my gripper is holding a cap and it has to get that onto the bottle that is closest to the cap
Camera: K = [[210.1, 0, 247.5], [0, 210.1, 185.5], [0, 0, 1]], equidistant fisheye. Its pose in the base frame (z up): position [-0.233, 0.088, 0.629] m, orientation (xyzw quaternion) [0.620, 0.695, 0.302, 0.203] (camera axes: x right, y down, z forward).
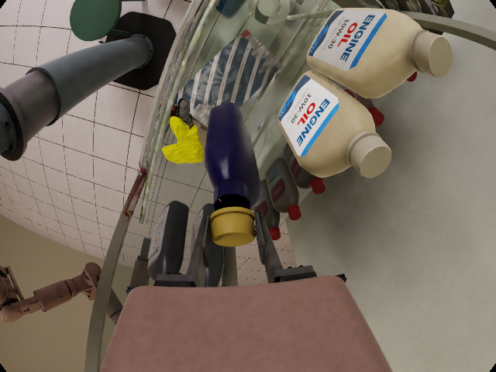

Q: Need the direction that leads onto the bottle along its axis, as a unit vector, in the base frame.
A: [0.00, 0.00, -1.00]
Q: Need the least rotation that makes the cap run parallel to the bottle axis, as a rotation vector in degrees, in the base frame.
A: [2, -13, 0]
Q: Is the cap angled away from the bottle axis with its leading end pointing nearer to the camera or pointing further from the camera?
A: nearer
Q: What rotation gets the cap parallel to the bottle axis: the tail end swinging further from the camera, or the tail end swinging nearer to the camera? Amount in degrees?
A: nearer, 13°
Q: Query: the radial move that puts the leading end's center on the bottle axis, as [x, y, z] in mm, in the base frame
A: [-0.2, 0.2, 0.0]
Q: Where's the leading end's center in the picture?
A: [232, 217]
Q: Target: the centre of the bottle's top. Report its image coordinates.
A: [232, 206]
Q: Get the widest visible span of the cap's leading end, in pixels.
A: 45 px
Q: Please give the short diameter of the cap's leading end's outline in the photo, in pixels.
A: 20 px
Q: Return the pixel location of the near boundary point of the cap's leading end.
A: [231, 206]
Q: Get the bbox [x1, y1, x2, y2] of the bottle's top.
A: [213, 193, 250, 218]
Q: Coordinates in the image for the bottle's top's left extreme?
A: [213, 207]
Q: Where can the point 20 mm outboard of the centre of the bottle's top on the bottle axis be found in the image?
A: [232, 221]
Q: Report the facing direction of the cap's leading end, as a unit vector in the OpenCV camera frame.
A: [-0.09, -0.82, 0.56]
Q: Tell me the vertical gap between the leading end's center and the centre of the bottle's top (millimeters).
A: 15.0 mm
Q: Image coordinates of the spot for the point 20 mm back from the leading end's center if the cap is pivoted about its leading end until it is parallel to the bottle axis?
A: [233, 233]
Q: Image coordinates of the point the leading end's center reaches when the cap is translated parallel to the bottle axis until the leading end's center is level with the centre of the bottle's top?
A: [231, 206]
